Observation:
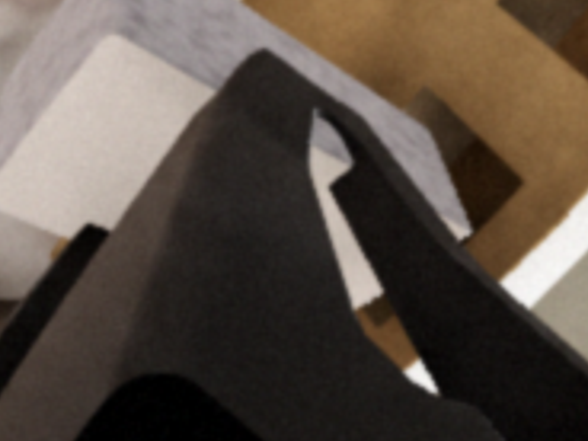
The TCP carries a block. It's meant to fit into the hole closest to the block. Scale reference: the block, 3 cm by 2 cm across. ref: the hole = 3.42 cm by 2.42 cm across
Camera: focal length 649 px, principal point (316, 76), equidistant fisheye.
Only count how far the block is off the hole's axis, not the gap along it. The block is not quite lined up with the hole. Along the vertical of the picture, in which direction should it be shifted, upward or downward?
Upward

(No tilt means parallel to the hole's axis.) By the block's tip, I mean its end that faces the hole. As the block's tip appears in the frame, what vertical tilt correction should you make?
Tip tilted up

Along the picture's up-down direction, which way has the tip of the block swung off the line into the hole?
Downward

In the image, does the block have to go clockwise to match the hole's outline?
No.

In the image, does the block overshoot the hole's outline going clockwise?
Yes.

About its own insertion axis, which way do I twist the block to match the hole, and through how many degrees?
Counterclockwise, through 13 degrees.

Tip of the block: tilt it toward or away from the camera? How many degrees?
Away, 16°
